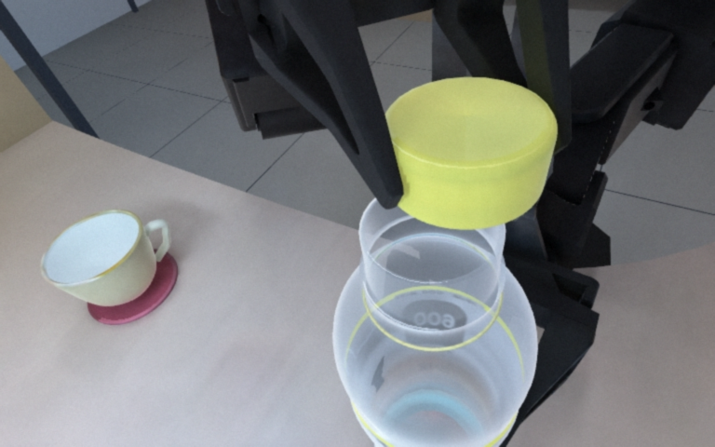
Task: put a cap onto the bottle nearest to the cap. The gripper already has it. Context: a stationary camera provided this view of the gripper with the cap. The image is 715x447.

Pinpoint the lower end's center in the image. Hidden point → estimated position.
(461, 174)

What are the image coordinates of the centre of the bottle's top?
(430, 225)

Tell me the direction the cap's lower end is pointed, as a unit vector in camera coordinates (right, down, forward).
[0.12, 0.69, 0.71]

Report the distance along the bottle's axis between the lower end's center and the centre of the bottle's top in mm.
3.6 mm

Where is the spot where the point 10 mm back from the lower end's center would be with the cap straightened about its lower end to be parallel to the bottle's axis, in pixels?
(463, 144)

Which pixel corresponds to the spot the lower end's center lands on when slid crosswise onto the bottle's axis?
(430, 215)

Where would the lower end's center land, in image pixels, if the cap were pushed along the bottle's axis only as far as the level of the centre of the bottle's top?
(460, 184)

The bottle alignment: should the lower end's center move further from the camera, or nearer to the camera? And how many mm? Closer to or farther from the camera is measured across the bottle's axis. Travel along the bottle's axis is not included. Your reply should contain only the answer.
Nearer, 15.7 mm

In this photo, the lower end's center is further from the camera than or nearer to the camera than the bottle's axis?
Further
